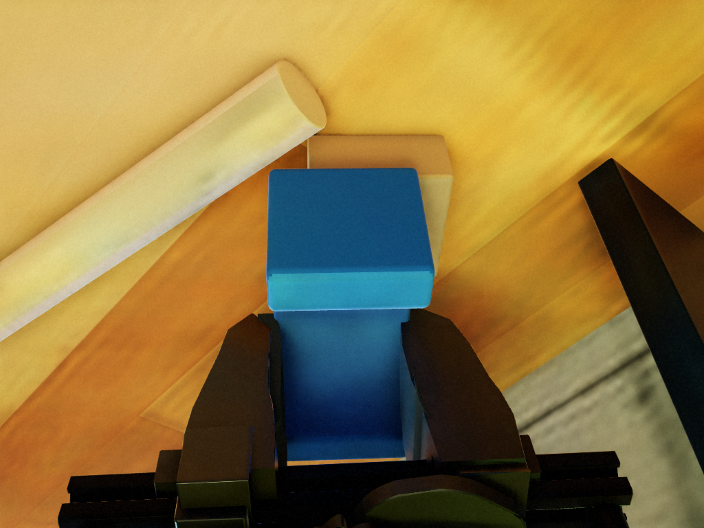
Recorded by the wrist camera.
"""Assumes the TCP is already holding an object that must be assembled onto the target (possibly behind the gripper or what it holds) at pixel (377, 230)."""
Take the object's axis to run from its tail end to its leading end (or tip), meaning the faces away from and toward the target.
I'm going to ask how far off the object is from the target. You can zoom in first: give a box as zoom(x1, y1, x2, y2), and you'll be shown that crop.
zoom(170, 60, 510, 400)
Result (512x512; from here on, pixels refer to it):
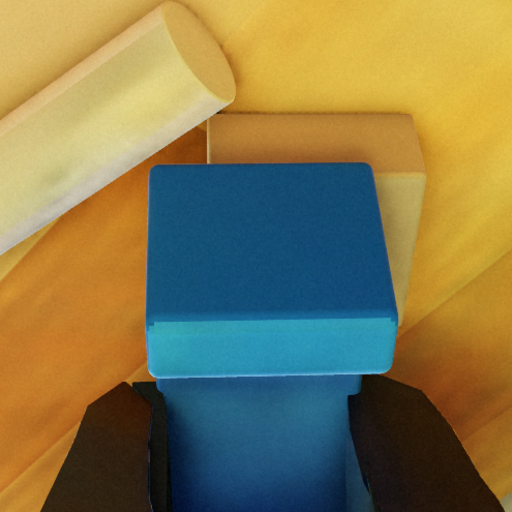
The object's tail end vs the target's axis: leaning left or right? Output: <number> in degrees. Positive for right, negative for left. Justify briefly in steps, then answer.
Leading end at (256, 320)
20 mm back along its center line: (263, 426)
If it were straight, that would be at (264, 426)
The difference has a component of 1.1 px left
At about 7.43 px/mm, that's 1.1 / 7.43 = 0.1 mm
Its tail end leans asin(0.1 / 20) = 0° that way
Answer: 0
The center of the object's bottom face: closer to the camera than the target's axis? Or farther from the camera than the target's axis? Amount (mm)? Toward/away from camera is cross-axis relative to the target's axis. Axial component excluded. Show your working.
Leading end at (256, 320), target at (312, 256)
Gap along the axis ≈ 1.7 mm
Pushed straight on, it lands at (255, 311)
Its miss has a component of 49.4 px farther from the camera
Scale that way ≈ 4.99 px/mm
Offset = 49.4 / 4.99 = 9.9 mm
Answer: farther, 9.9 mm
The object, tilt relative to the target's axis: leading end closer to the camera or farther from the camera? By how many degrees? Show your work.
If it were straight, the object would be seen about 46° from end-on
It's seen about 46° from end-on
Its tail end leans 46 - 46 = 0°
Answer: 0 degrees
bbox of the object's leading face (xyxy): [148, 156, 372, 450]
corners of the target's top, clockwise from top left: (207, 175), (427, 171), (404, 328), (209, 333)
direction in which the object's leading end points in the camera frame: [-0.06, -0.71, 0.70]
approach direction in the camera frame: [-0.06, -0.70, 0.71]
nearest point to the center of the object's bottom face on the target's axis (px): (313, 264)
